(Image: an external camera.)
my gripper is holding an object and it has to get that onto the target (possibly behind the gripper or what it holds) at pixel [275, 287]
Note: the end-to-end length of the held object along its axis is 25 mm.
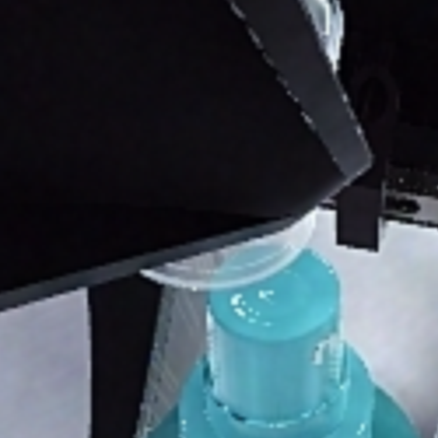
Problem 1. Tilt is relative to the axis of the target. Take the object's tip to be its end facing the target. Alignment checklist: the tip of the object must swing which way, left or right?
right
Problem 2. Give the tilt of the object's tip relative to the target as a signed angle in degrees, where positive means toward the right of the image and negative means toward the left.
-5.6°
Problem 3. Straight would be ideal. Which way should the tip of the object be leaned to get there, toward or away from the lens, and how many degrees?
Toward the lens, 7.4°
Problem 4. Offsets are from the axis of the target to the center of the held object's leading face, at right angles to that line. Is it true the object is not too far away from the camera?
No
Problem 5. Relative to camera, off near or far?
Far
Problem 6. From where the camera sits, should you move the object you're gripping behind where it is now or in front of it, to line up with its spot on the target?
In front
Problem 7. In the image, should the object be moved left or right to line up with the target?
Right
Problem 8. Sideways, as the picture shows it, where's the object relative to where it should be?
Too far left
